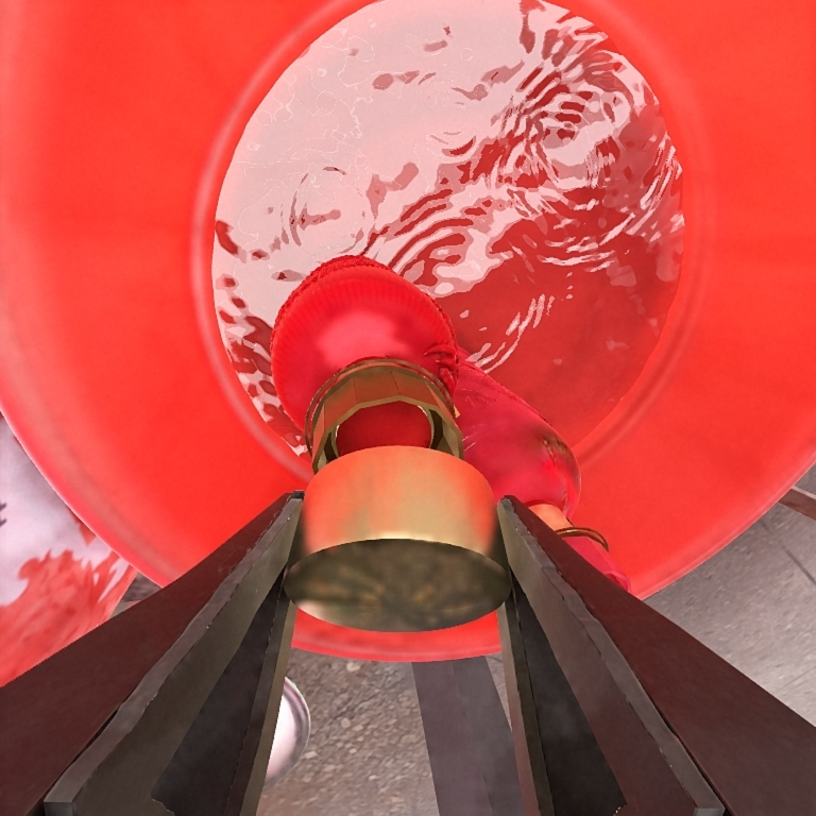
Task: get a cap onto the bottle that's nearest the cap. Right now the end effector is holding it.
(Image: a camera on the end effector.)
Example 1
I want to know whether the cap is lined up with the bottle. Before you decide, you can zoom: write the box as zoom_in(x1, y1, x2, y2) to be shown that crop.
zoom_in(280, 300, 650, 670)
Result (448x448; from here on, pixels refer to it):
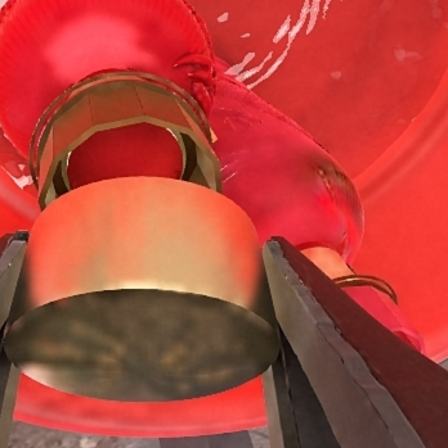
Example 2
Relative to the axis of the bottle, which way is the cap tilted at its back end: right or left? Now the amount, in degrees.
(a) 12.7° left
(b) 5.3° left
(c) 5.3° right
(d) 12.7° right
a
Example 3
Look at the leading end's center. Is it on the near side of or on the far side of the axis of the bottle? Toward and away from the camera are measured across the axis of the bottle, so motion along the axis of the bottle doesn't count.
far side
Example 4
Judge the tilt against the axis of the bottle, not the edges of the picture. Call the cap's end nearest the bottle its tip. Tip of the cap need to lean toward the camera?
No
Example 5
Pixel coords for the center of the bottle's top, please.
[134, 201]
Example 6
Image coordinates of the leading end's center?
[144, 249]
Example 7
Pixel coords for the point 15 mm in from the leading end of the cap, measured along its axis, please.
[143, 318]
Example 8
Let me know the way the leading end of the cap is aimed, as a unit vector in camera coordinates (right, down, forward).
[0.00, -0.68, 0.73]
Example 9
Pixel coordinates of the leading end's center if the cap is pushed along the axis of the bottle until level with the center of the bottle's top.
[137, 220]
